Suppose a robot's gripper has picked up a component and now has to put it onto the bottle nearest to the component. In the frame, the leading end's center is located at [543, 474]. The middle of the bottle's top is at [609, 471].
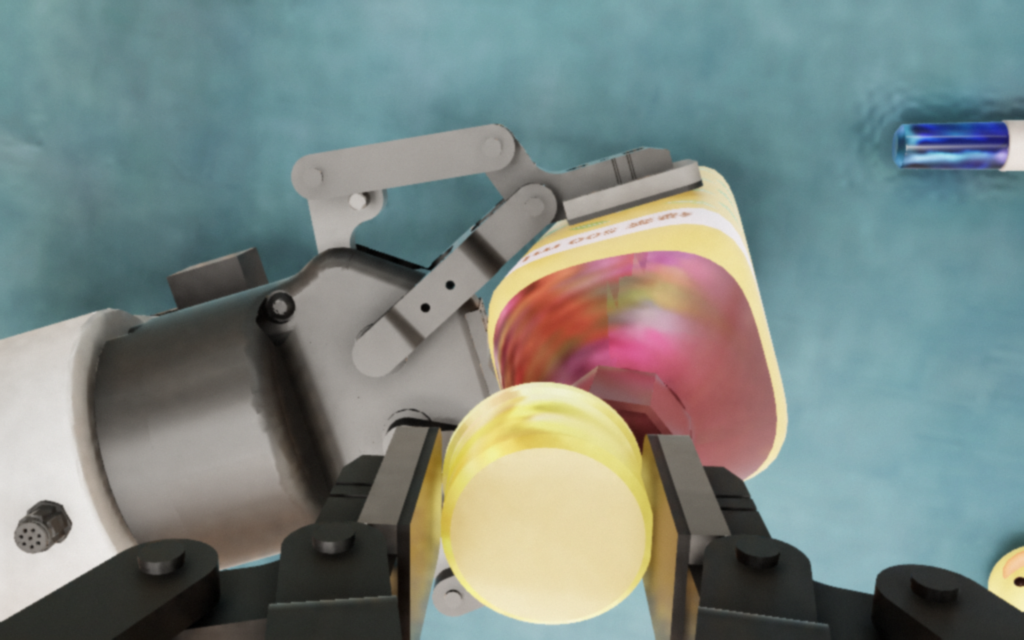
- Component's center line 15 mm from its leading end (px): [543, 513]
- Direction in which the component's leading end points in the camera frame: [0.02, -0.25, 0.97]
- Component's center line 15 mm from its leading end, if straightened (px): [527, 512]
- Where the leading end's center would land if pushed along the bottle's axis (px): [548, 459]
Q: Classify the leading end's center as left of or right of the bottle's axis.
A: Left
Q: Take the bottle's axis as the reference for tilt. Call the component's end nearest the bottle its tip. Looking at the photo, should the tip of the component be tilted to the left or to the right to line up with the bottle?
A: To the right.
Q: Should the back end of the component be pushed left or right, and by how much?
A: Left, 9°
